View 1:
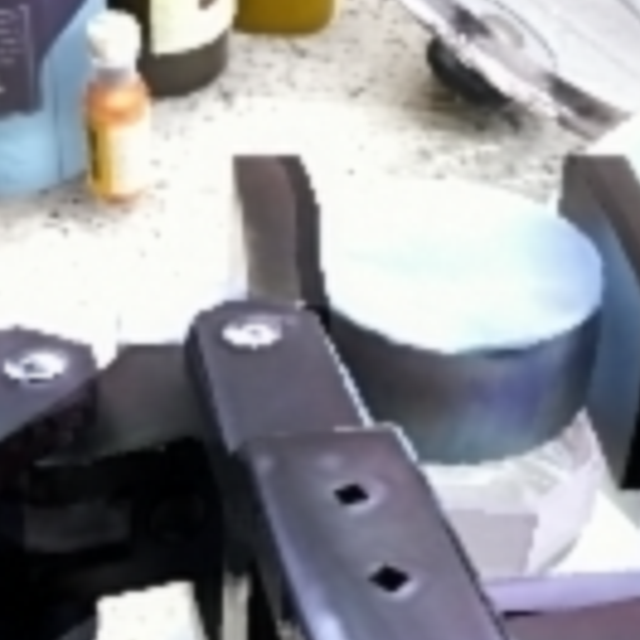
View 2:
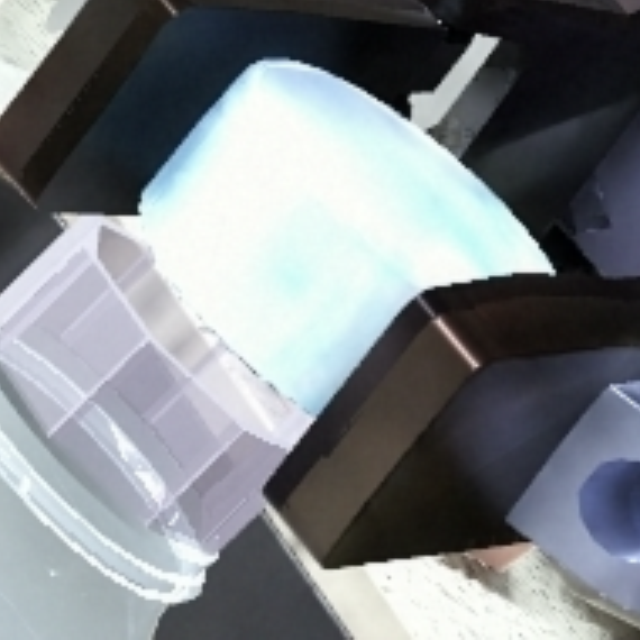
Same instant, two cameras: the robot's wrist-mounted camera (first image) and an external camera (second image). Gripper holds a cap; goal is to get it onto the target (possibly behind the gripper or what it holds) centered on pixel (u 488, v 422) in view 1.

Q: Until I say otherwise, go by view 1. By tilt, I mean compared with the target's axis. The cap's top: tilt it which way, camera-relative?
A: Toward the camera.

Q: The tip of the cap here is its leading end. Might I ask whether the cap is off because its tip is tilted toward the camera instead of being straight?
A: Yes

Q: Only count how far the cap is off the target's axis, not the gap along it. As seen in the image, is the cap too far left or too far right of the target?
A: Too far left

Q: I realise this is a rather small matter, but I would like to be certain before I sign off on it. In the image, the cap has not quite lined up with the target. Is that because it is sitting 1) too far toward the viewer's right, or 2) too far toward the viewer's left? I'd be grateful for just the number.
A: 2

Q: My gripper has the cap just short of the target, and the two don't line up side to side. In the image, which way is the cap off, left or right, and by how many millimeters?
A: Left, 6 mm
